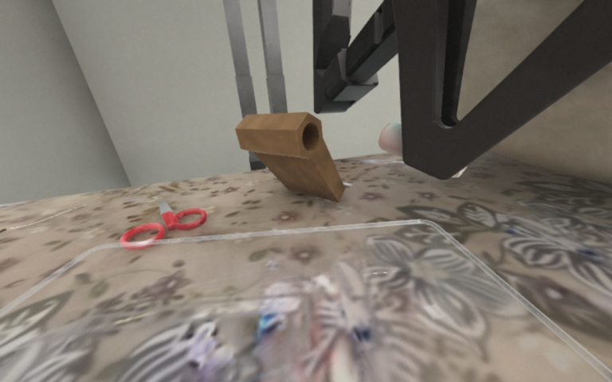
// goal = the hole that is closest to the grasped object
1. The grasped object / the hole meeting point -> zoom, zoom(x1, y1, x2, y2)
zoom(290, 60, 430, 200)
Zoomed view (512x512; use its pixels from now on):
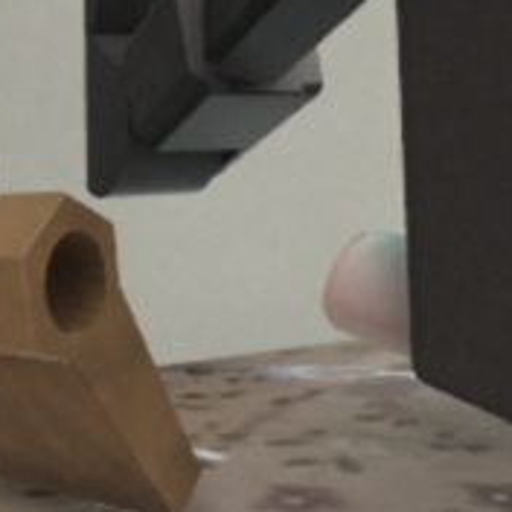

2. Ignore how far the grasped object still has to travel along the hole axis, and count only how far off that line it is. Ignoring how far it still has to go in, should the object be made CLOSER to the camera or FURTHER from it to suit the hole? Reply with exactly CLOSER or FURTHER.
CLOSER

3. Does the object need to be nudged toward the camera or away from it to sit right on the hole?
Toward it

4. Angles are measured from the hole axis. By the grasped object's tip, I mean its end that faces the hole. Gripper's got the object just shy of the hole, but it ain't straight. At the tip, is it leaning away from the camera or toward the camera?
Away

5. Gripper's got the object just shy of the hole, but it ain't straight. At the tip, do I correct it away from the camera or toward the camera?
Toward

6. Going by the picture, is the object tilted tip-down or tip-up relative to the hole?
tip-up

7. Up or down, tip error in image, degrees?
Up 15.9°
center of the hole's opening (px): (77, 284)
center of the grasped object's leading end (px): (348, 276)
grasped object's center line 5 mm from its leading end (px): (391, 292)
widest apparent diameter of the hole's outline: 106 px
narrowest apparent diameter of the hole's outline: 60 px
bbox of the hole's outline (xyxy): [45, 230, 105, 335]
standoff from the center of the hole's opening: 29 mm
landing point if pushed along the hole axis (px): (120, 269)
